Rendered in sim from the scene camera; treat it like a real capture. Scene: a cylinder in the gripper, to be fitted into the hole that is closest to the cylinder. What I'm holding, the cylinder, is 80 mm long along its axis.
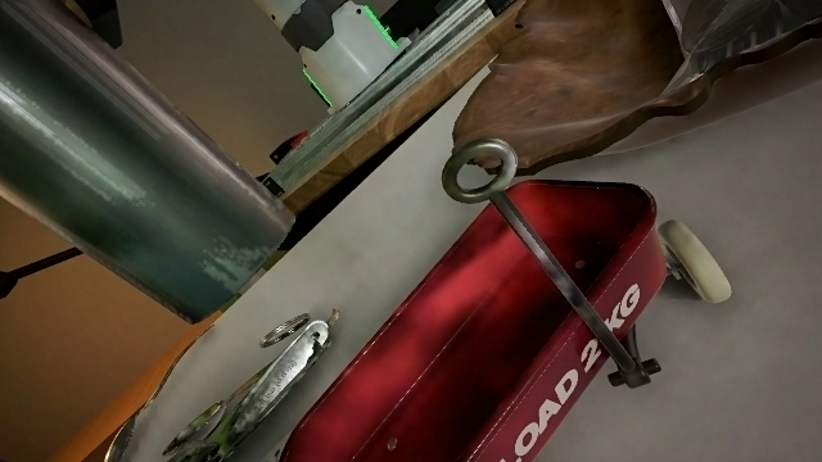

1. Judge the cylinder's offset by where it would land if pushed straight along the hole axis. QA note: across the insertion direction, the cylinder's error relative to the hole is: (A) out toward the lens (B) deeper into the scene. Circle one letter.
B
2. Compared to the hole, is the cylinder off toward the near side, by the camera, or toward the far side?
Toward the far side, 25.7 mm.
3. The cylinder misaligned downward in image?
Yes
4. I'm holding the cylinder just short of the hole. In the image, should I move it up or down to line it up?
up
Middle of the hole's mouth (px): (440, 340)
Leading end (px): (246, 266)
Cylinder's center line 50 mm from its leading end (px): (22, 89)
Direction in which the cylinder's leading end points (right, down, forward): [0.64, 0.67, 0.38]
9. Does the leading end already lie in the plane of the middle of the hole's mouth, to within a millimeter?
No
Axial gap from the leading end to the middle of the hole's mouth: 36.9 mm
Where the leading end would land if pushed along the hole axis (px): (357, 352)
